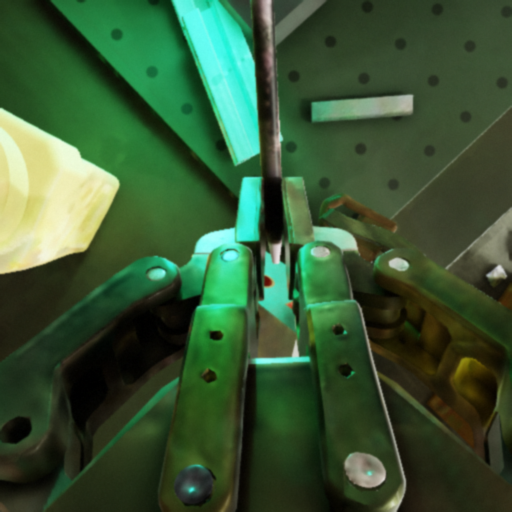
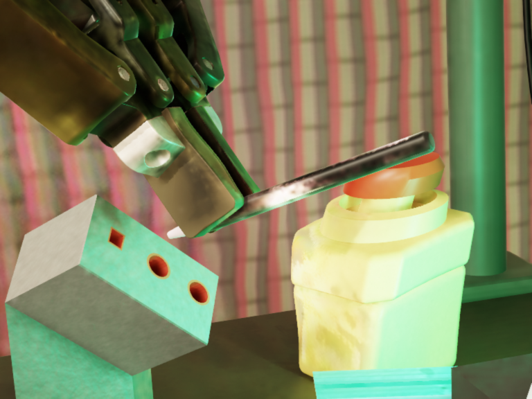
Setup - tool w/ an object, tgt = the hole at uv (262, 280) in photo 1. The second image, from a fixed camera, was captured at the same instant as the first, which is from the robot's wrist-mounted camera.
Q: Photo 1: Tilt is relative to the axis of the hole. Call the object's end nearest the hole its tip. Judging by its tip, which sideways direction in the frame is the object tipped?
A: Right
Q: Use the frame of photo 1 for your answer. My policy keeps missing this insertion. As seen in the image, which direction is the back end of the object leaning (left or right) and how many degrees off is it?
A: Left, 12 degrees
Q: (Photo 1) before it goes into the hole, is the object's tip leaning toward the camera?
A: yes
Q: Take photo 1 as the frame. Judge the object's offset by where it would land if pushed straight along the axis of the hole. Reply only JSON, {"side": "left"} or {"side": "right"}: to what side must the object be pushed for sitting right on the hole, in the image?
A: {"side": "left"}
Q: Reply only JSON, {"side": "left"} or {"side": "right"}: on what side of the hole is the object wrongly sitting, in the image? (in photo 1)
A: {"side": "right"}
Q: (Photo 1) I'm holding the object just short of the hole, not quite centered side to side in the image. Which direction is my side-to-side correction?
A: Leftward.
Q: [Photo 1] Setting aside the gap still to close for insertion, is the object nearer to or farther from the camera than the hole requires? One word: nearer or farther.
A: nearer
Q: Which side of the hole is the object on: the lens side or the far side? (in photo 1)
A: the lens side
